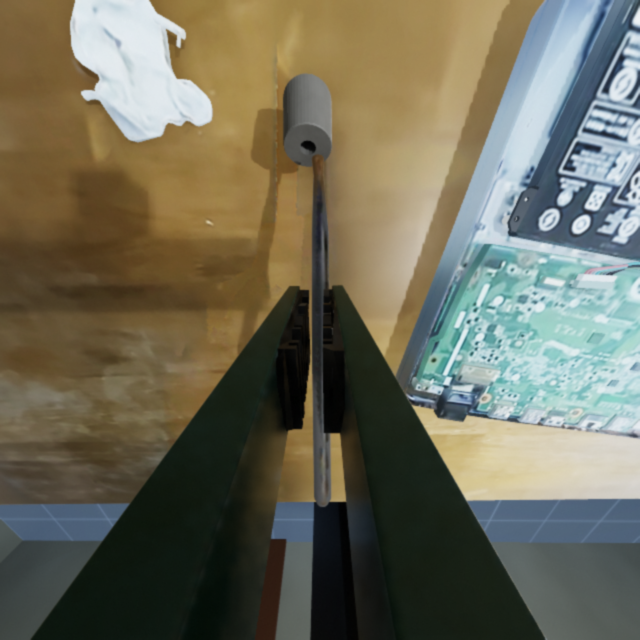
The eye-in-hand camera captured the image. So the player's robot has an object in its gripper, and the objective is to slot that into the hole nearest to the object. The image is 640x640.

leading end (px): (317, 159)
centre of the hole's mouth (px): (307, 148)
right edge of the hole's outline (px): (316, 148)
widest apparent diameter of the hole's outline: 16 px
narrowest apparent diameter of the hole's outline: 14 px
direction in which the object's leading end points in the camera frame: [-0.01, -1.00, 0.01]
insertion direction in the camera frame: [-0.01, -1.00, 0.03]
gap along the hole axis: 7.1 mm
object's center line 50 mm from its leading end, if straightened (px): (319, 278)

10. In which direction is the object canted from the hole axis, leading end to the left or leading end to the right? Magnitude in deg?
0°

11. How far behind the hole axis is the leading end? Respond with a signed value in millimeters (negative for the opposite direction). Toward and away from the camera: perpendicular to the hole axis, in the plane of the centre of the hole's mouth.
-2.5

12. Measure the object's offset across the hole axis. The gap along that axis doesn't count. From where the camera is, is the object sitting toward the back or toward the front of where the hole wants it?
front

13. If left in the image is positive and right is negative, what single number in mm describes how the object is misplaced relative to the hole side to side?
-4.1 mm

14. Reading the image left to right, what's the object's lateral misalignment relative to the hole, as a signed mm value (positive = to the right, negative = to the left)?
+4.1 mm

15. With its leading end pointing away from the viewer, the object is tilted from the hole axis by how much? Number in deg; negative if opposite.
-1
